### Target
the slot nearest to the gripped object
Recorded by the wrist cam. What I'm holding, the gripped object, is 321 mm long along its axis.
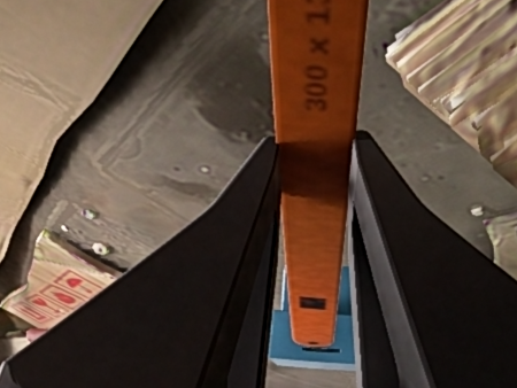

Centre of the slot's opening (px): (321, 350)
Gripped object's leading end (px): (313, 345)
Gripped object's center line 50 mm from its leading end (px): (313, 301)
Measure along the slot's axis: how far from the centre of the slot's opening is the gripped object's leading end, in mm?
Can't tell exactly when looking along the axis: about 0 to 23 mm. A look from the side would help.
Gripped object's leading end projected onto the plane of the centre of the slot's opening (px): (315, 351)
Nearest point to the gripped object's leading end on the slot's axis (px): (319, 344)
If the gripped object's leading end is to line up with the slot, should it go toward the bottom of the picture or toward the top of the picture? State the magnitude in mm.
0 mm
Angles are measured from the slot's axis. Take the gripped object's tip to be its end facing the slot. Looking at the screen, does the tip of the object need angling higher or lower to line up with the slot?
Higher
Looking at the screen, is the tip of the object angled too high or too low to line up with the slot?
Too low
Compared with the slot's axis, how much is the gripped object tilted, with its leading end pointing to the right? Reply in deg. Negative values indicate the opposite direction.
-2.8
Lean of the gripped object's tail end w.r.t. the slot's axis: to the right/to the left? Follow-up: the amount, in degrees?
Right, 2.8°
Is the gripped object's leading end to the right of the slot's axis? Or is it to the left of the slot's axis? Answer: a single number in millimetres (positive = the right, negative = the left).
-2
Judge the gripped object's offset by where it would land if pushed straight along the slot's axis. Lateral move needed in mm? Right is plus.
2 mm
